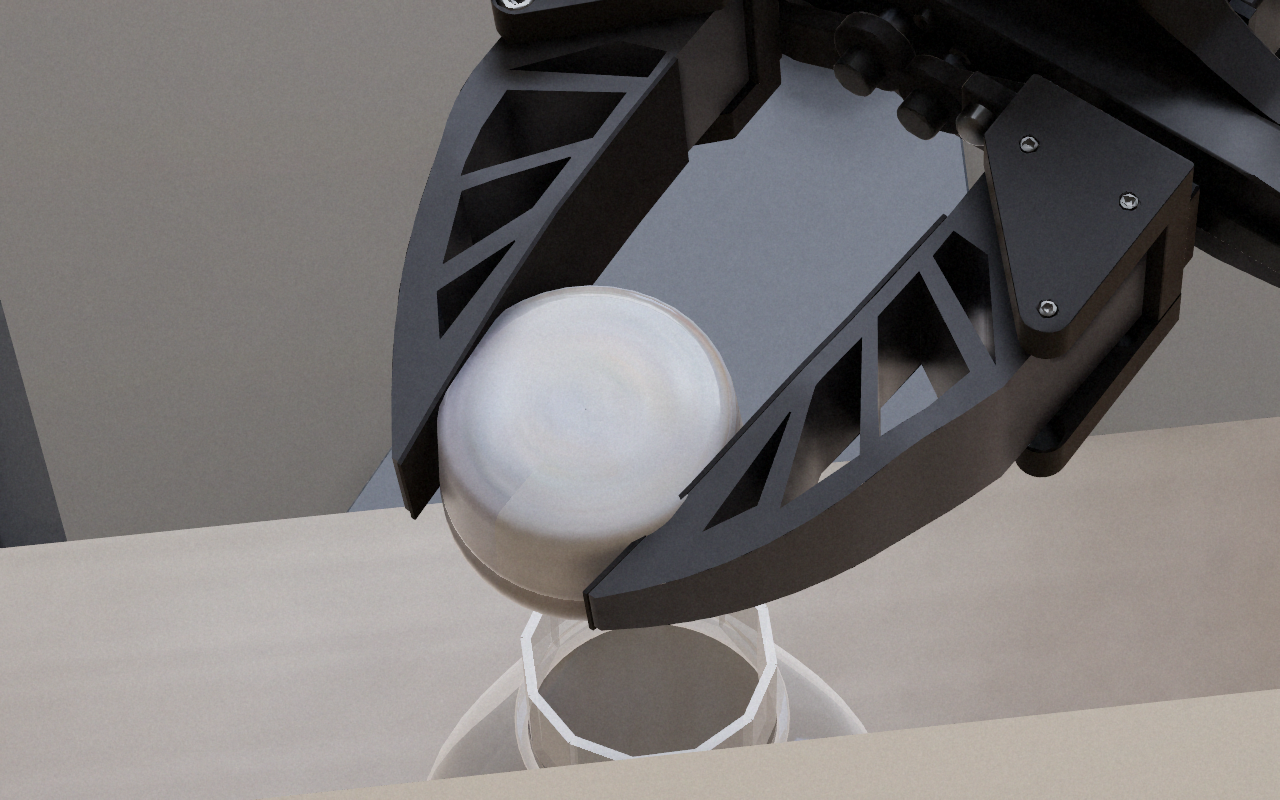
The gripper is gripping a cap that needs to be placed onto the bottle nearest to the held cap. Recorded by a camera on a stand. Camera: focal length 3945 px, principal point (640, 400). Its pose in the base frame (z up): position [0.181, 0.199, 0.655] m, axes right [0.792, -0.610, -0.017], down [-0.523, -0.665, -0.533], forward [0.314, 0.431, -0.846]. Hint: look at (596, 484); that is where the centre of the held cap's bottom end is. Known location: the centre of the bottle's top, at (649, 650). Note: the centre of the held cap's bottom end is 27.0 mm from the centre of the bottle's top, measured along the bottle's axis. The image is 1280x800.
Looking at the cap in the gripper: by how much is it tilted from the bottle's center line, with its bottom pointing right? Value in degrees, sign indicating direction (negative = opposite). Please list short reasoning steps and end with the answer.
Bottom at (596, 484)
20 mm back along its center line: (586, 412)
If it were straight, that would be at (592, 404)
The difference has a component of 6.4 px left
At about 7.78 px/mm, that's 6.4 / 7.78 = 0.8 mm
Its back end leans asin(0.8 / 20) = 2° that way, so its bottom points right
=> 2

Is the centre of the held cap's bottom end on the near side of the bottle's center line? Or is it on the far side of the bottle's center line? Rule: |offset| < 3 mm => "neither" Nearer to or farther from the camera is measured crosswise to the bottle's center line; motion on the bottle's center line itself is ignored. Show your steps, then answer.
Bottom at (596, 484), bottle at (649, 650)
Gap along the axis ≈ 27.0 mm
Pushed straight on, it lands at (601, 584)
Its miss has a component of 68.0 px to the far side
Scale that way ≈ 6.34 px/mm
Offset = 68.0 / 6.34 = 10.7 mm
=> Far side

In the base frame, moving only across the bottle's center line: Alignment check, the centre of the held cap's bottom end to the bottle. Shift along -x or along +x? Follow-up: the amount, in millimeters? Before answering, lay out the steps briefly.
Move right ≈ 6.2 mm, along [0.82, -0.58, 0.00]
Move to the far side ≈ -10.7 mm, along [0.58, 0.82, 0.00]
x: 6.2 × 0.82 + -10.7 × 0.58 = -1.1 mm
=> 1.1 mm -x

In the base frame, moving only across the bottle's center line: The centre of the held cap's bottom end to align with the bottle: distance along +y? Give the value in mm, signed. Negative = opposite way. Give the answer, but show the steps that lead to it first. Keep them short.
Move right ≈ 6.2 mm, along [0.82, -0.58, 0.00]
Move to the far side ≈ -10.7 mm, along [0.58, 0.82, 0.00]
y: 6.2 × -0.58 + -10.7 × 0.82 = -12.4 mm
=> -12.4

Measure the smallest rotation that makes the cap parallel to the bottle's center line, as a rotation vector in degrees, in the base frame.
[-1, 4, 0]

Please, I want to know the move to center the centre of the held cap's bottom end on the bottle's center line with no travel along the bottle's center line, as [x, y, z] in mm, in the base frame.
[-1.1, -12.3, 0.0]

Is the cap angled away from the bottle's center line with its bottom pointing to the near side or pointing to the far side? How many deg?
3° to the far side

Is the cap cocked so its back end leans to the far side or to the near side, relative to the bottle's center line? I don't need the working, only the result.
Near side
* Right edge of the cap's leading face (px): (750, 475)
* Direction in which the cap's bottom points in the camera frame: [0.06, 0.48, 0.87]
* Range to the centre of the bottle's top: 54.3 cm
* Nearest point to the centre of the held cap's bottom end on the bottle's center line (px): (646, 552)
